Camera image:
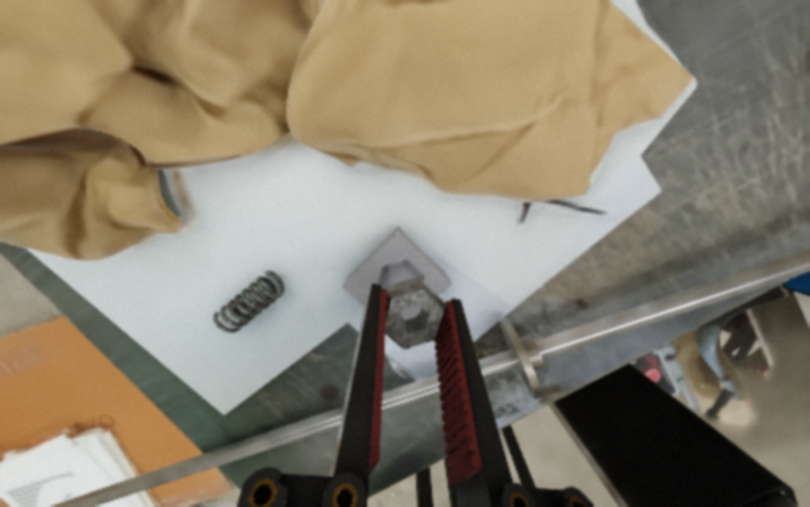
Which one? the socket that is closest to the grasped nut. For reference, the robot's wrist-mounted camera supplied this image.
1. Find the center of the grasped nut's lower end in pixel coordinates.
[409, 307]
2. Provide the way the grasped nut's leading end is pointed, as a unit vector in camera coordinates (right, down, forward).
[-0.14, -0.20, 0.97]
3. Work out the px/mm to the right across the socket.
1.3
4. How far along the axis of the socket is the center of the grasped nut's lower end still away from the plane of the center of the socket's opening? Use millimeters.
Can't tell exactly from this far: probably 71 to 95 mm. A closer look would settle it.
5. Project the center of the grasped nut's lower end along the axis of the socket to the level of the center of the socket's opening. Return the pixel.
[403, 265]
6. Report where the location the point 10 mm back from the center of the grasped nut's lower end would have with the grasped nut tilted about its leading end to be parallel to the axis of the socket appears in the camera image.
[410, 315]
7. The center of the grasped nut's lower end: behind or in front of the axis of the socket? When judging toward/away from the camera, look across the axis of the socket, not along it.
in front
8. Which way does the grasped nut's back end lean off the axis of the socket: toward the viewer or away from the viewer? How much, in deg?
2.0 degrees toward
